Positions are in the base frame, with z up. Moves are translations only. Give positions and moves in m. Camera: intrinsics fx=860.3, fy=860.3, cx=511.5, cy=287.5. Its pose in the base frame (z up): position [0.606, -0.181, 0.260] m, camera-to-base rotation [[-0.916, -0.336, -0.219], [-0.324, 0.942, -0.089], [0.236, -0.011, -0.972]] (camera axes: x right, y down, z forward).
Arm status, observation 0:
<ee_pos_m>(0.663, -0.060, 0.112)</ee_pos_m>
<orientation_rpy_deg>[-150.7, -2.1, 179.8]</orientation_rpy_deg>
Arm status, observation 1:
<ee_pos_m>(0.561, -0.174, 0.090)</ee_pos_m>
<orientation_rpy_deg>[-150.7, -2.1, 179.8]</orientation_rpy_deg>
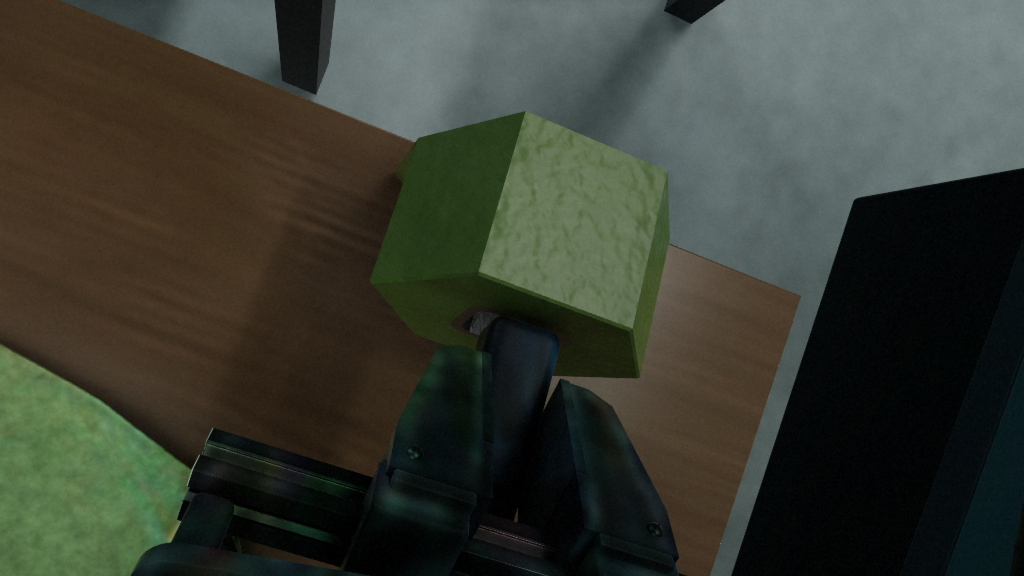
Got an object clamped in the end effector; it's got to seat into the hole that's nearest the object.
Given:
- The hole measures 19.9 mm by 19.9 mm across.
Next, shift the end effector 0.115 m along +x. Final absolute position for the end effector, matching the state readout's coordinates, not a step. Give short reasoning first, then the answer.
Now at (0.561, -0.174, 0.090)
Move by (0.115, 0.000, 0.000)
x: 0.561 + 0.115 = 0.676
y: -0.174 + 0.000 = -0.174
z: 0.090 + 0.000 = 0.090
Final answer: (0.676, -0.174, 0.090)
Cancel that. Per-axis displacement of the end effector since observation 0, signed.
(-0.102, -0.114, -0.022)
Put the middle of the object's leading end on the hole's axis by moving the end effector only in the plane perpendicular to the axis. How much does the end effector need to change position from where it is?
(-0.001, 0.003, -0.012)
